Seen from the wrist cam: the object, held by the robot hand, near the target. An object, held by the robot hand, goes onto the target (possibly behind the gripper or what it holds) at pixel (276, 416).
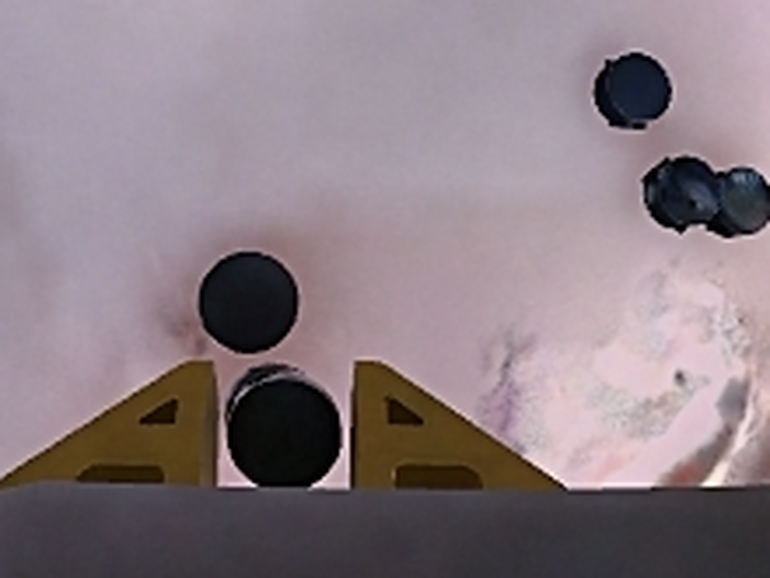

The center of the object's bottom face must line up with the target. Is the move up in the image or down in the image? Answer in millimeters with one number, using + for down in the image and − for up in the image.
0
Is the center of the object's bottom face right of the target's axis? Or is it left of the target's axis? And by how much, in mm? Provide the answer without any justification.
0 mm
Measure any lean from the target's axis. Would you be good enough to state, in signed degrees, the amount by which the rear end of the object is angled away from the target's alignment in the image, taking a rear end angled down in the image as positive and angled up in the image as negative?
+6°
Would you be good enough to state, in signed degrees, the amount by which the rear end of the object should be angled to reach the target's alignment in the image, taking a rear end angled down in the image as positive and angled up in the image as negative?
-6°
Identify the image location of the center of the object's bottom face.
(283, 423)
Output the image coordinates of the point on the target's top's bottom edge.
(276, 467)
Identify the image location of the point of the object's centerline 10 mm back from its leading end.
(284, 437)
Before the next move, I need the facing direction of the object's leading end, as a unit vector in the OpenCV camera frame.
[-0.08, -0.13, 0.99]
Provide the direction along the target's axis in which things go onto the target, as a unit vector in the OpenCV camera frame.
[-0.15, -0.03, 0.99]
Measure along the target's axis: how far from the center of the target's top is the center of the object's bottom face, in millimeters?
Unclear when looking along the axis: about 1 to 17 mm. A side view would settle it.
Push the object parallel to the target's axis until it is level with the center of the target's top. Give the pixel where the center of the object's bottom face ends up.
(278, 417)
